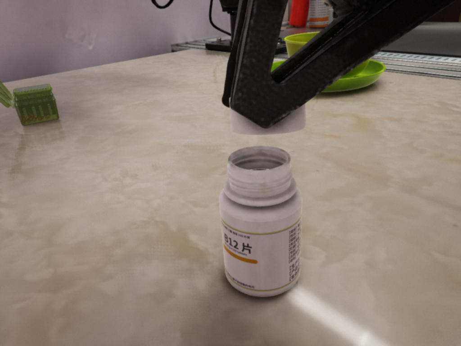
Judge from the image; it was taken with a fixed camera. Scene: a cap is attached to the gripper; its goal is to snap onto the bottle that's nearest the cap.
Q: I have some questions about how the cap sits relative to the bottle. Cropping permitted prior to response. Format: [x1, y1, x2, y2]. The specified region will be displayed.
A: [200, 50, 350, 200]
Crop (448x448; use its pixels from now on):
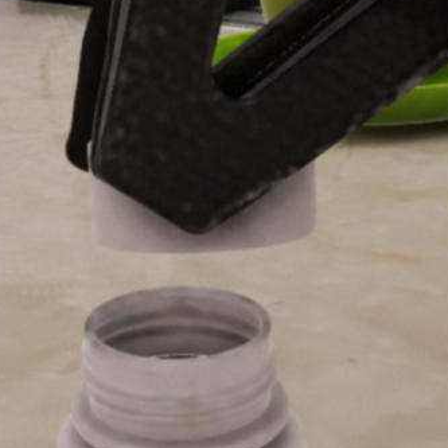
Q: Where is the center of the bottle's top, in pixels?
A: (176, 320)
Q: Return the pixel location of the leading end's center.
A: (203, 233)
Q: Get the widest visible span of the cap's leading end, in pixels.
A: 225 px
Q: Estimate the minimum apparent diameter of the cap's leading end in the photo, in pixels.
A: 35 px
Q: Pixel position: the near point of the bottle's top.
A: (176, 362)
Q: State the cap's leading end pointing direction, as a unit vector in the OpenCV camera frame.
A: [0.07, 0.96, 0.27]
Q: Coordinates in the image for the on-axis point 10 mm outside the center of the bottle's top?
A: (174, 248)
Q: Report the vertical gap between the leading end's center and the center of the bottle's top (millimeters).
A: 10 mm
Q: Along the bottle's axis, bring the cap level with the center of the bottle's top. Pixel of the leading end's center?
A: (204, 307)
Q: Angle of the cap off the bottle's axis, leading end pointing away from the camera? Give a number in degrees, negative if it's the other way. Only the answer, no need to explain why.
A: -11
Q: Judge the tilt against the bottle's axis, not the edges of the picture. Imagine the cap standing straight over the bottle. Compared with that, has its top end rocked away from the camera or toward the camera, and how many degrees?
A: Away from the camera, 11 degrees.
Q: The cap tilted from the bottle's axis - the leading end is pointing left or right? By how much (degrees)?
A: right, 1 degree
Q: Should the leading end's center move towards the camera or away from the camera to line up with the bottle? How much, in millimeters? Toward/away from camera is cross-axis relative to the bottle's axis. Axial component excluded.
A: towards, 4 mm
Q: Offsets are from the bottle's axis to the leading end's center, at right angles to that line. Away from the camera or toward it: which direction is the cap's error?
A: Away from the camera.
